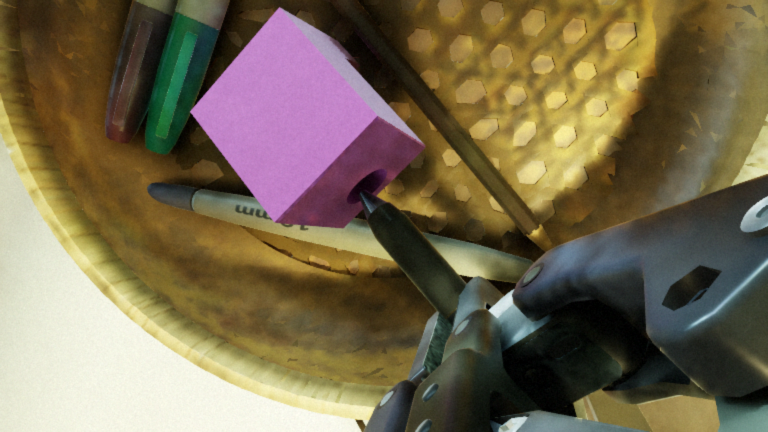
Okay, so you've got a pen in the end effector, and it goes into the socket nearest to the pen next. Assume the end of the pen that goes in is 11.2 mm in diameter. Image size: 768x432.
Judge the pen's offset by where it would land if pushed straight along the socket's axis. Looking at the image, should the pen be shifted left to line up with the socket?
No
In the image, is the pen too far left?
Yes
